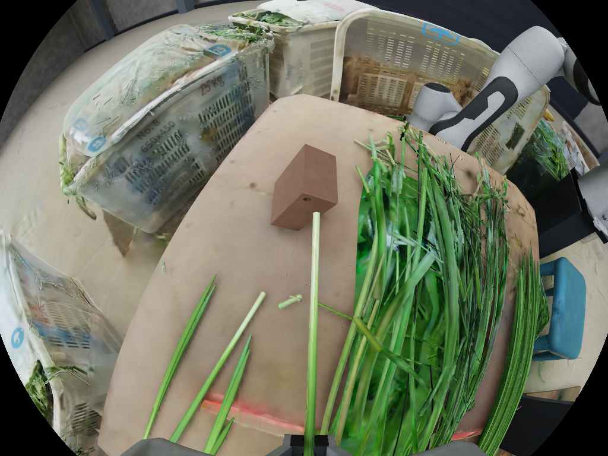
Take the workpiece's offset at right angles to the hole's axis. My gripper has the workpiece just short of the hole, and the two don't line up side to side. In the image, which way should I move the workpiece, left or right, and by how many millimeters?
Left, 6.9 mm
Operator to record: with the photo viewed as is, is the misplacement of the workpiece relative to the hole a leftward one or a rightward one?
Rightward
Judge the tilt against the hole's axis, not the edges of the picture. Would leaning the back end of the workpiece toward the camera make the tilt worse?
No
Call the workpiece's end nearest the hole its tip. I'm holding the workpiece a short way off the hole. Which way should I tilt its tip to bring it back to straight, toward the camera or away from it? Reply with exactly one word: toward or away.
away
